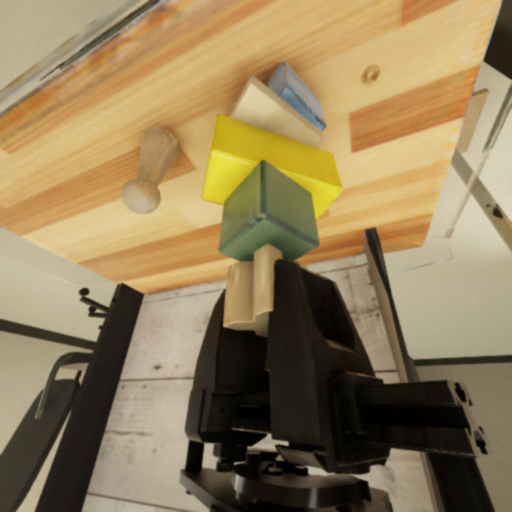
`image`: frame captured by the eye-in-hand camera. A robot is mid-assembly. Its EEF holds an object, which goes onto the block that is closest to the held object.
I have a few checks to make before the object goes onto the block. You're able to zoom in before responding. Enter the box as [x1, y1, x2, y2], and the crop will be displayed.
[170, 160, 360, 350]
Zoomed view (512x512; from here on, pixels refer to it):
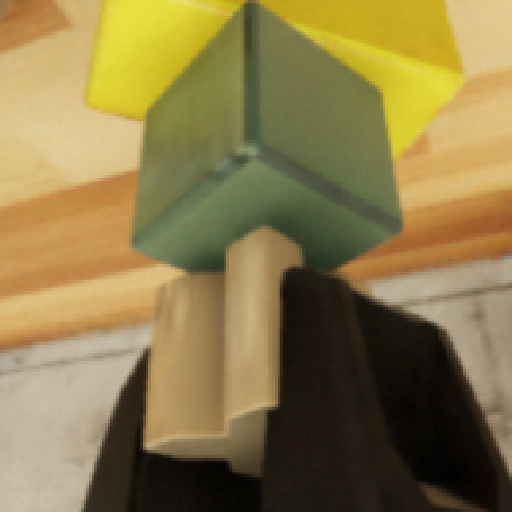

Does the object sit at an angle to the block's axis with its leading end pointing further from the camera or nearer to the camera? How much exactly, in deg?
0°

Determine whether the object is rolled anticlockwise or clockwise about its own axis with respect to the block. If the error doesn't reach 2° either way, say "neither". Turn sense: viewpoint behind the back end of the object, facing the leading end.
Clockwise

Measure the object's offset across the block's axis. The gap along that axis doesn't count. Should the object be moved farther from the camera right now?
No

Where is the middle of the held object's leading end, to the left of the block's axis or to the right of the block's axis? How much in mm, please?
Left, 0.3 mm
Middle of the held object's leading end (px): (262, 288)
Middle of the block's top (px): (263, 243)
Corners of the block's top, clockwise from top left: (125, 252), (251, 145), (409, 233), (272, 310)
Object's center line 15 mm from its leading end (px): (264, 379)
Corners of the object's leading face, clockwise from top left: (150, 289), (265, 222), (375, 287), (260, 337)
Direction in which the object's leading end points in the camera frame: [0.00, -0.84, 0.54]
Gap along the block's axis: 2.5 mm
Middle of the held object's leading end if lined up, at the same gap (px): (264, 257)
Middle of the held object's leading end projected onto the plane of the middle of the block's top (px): (262, 274)
